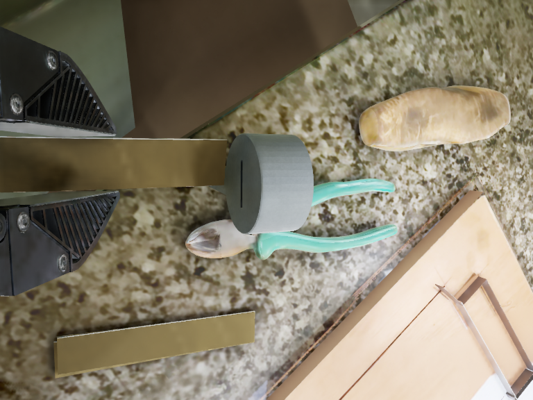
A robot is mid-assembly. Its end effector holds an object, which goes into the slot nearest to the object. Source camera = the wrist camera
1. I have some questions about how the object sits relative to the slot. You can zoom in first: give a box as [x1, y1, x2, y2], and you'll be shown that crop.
[30, 30, 290, 290]
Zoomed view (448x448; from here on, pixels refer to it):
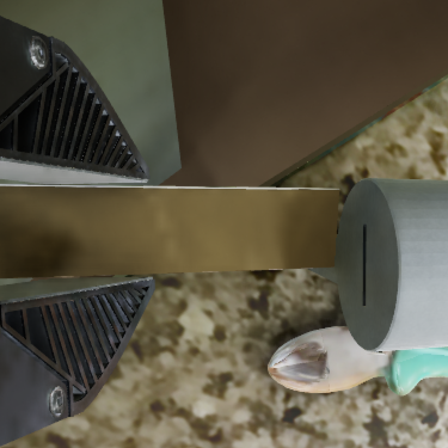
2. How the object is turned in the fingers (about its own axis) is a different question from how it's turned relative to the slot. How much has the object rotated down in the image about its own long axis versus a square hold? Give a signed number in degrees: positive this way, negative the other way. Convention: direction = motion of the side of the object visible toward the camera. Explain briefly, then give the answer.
Across its leading end, its midline runs from (333, 266) to (339, 188)
Square in the fingers, that would run from (337, 267) to (335, 188)
So it's rolled about 14° down in the image
So: 14
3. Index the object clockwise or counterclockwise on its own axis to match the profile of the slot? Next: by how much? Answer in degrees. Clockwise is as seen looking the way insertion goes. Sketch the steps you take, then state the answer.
Across its leading end, its midline runs from (333, 266) to (339, 188)
Matched to the slot, that would run from (336, 267) to (336, 188)
So it's rolled about 12° clockwise
So: 12° counterclockwise
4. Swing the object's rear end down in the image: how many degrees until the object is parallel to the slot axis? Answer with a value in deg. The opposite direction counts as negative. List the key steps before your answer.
Leading end at (336, 228)
50 mm back along its center line: (159, 229)
If it were straight, that would be at (158, 228)
The difference has a component of 1.3 px down in the image
At about 3.76 px/mm, that's 1.3 / 3.76 = 0.3 mm
Its rear end leans asin(0.3 / 50) = 0° that way
So: 0
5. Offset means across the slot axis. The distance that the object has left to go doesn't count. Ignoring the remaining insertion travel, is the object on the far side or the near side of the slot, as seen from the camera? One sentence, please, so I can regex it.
It is on the near side.
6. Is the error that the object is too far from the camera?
No
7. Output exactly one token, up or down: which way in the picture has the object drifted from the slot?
up
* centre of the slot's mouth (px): (364, 265)
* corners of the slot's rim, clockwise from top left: (363, 224), (366, 224), (365, 307), (362, 305)
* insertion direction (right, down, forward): [0.91, -0.04, 0.41]
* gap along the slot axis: 9.5 mm
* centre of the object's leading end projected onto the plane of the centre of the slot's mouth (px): (366, 228)
